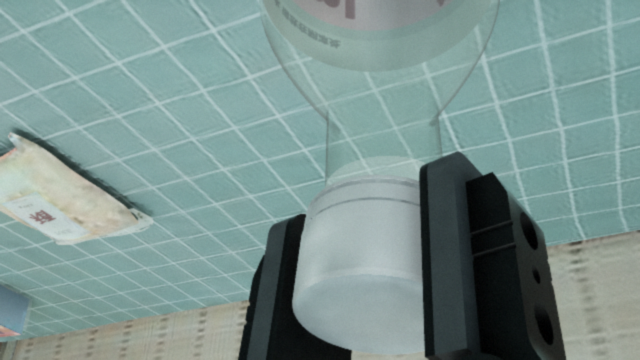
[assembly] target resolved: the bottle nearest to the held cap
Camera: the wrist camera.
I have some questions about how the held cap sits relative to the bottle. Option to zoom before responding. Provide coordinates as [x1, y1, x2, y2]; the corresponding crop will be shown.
[220, 60, 520, 360]
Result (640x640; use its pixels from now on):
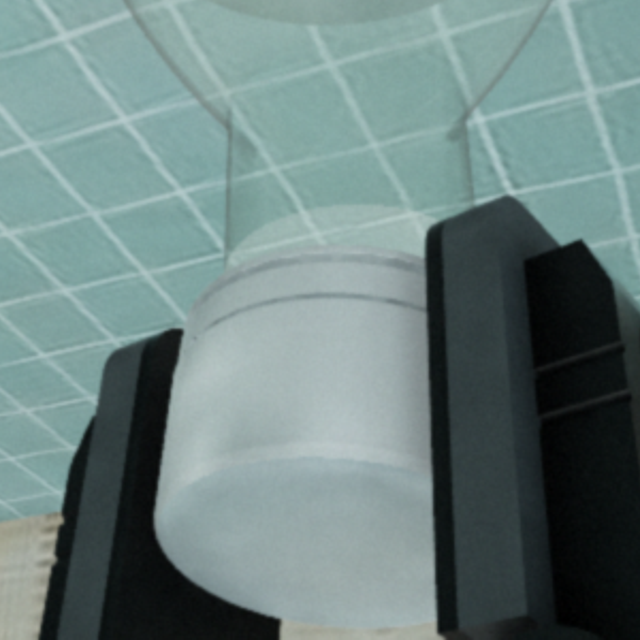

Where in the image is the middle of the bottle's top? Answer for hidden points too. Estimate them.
(351, 279)

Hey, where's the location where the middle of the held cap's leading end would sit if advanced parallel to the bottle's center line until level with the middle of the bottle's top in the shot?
(344, 248)

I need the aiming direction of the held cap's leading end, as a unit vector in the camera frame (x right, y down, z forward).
[0.12, -0.77, 0.63]

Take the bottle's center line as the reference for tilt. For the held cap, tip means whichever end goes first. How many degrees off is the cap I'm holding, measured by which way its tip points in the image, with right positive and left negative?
4°

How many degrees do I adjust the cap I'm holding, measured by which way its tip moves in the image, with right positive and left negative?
-4°

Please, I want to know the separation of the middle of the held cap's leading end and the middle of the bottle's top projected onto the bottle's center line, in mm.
11.4 mm

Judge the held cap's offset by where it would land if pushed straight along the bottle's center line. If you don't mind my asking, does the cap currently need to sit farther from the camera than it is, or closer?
farther

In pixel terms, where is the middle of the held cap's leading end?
(347, 349)

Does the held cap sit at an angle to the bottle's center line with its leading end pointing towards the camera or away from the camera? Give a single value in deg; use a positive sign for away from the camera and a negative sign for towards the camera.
6

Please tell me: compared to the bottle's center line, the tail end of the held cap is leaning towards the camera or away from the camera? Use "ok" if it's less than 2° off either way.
Towards

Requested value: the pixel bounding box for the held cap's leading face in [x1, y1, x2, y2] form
[185, 243, 516, 437]

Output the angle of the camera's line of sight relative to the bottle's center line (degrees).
58°

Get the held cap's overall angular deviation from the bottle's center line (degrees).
8°
